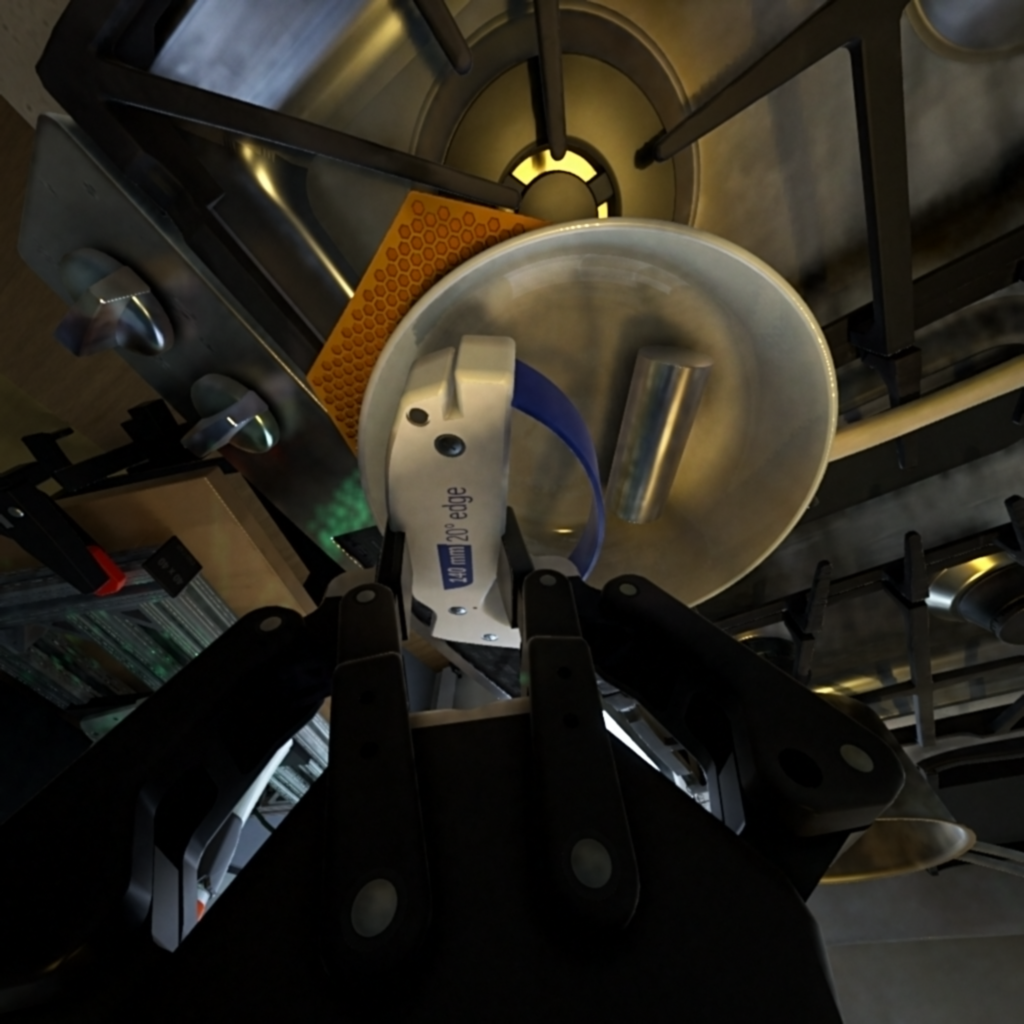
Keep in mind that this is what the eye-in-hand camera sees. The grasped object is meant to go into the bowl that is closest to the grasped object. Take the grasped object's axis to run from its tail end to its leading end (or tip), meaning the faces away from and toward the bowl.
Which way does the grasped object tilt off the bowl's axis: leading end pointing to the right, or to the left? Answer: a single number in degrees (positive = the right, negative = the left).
2

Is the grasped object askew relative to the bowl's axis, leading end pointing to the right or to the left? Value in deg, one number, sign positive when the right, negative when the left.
2

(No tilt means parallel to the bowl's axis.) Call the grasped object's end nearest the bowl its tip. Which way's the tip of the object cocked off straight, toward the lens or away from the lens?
Toward
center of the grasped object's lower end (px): [498, 525]
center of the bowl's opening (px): [586, 491]
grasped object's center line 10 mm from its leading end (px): [497, 549]
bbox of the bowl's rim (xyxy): [363, 229, 826, 628]
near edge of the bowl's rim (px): [583, 228]
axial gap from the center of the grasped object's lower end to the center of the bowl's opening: 20.5 mm
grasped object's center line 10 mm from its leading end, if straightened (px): [497, 544]
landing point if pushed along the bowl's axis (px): [500, 493]
